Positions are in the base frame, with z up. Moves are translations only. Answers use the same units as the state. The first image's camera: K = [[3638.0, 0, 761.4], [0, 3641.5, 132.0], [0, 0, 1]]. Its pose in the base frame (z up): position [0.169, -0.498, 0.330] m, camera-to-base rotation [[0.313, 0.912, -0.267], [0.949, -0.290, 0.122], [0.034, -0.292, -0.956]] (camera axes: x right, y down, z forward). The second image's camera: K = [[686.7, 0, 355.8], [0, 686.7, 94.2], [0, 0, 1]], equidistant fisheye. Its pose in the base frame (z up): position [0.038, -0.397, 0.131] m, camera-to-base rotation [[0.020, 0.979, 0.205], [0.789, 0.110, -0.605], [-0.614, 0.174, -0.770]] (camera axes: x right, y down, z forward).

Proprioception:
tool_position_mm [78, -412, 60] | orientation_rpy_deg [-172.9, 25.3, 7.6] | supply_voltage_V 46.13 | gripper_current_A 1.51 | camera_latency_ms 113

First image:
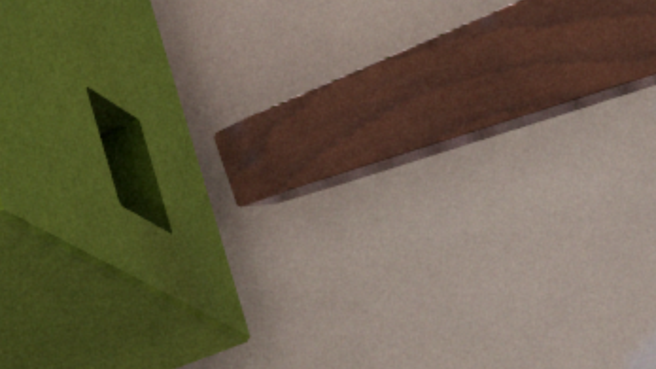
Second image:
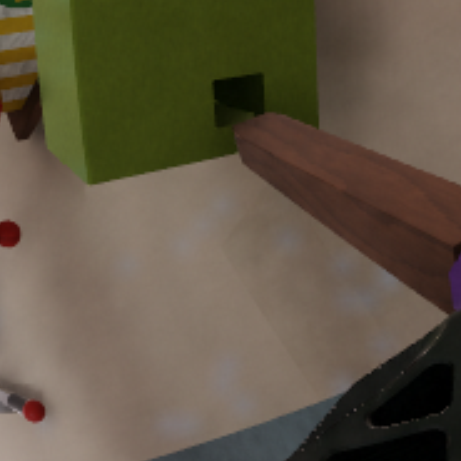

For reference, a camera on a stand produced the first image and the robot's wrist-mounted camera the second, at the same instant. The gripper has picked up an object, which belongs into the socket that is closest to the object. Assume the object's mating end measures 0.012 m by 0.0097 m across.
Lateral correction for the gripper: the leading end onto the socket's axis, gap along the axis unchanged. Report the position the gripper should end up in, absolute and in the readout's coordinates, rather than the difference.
[73, -411, 57]
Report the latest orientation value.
[-172.9, 25.3, 7.6]
